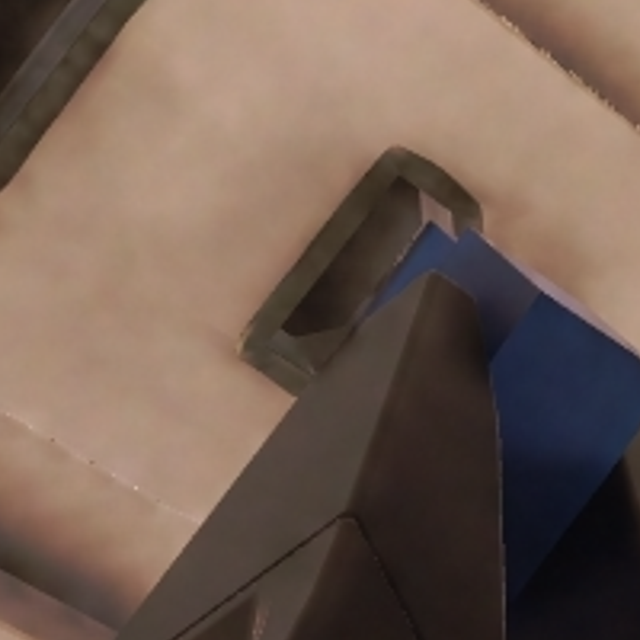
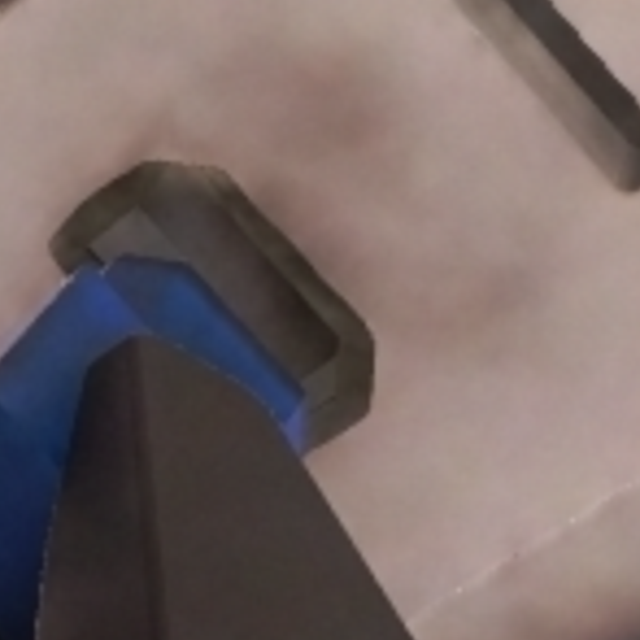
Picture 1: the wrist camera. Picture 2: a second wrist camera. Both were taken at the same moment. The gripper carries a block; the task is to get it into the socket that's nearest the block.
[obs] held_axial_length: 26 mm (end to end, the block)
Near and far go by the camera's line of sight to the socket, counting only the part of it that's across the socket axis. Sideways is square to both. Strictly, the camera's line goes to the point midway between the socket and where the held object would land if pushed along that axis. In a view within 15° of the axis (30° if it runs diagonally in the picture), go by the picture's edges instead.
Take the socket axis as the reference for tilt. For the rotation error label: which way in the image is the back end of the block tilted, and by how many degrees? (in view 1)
Left, 2.3°
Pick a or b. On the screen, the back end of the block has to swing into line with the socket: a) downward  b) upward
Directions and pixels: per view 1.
a
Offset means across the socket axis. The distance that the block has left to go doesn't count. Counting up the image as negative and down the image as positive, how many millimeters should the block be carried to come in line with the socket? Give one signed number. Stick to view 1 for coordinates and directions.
-0.6 mm
